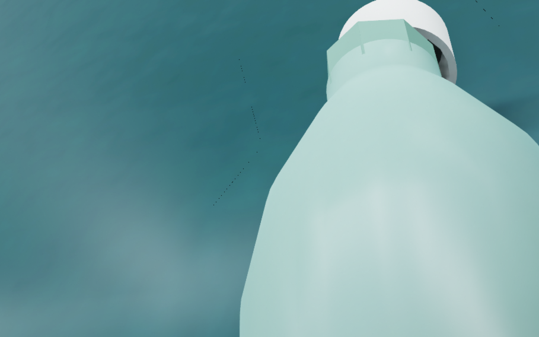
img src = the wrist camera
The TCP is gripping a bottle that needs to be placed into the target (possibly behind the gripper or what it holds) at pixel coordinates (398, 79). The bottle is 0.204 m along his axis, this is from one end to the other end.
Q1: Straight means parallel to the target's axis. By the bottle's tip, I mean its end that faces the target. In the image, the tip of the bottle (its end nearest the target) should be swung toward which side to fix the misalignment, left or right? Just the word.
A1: right
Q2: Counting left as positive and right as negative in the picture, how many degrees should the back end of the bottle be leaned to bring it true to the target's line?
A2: 3°
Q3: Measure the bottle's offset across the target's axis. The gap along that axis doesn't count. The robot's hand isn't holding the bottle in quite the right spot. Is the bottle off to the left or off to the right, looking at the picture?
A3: It's off to the left.
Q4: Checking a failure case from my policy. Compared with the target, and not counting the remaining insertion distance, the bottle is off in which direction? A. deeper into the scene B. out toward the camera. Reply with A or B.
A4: B
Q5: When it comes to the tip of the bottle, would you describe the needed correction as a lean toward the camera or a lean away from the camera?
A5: Away
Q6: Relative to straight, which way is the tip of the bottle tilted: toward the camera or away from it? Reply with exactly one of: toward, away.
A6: toward
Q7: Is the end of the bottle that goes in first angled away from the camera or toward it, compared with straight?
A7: toward
